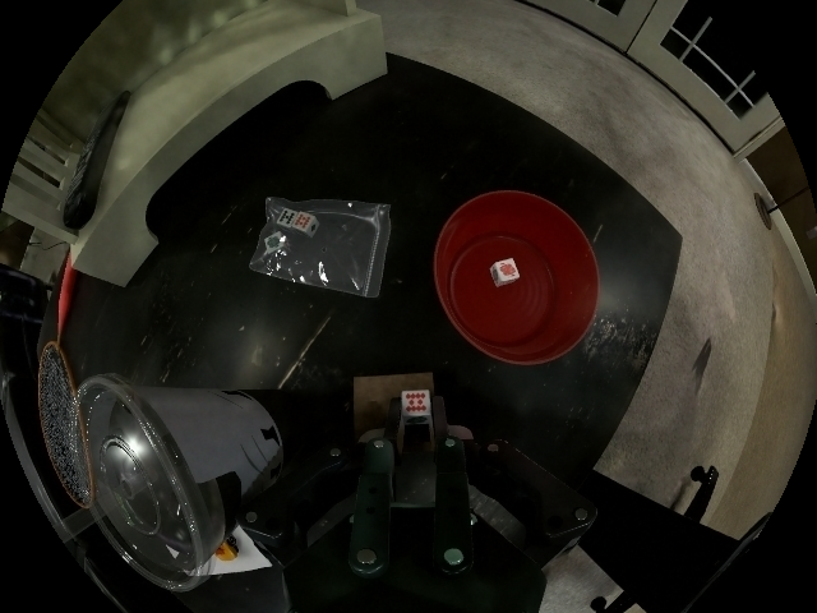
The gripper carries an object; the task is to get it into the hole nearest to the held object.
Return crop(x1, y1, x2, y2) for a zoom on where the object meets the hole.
crop(350, 360, 480, 490)
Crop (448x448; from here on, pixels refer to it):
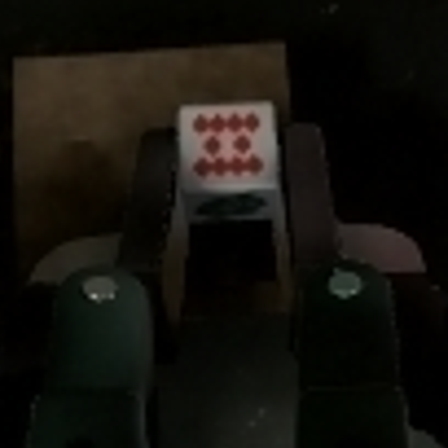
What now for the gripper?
Tilt the object's back end 14 degrees down in the image, pivoting on its leading end. Shift the object 0.6 mm left and 9.9 mm down in the image. Then slide it straight in.
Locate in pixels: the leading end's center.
(229, 180)
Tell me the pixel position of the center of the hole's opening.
(226, 236)
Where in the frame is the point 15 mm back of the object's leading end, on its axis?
(228, 147)
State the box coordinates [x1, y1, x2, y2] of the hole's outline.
[174, 185, 280, 288]
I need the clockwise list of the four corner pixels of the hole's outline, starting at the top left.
(174, 192), (272, 185), (280, 281), (179, 288)
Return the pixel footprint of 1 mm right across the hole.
5.7
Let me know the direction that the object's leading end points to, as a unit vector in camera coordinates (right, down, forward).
[0.04, 0.67, 0.74]
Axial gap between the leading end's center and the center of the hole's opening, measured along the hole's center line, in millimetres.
Can't tell exactly when looking along the axis: probably 0 to 6 mm. A look from the side would help.
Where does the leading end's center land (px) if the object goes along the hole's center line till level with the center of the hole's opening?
(229, 182)
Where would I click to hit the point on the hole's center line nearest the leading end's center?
(226, 235)
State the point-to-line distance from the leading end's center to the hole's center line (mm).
9.9 mm
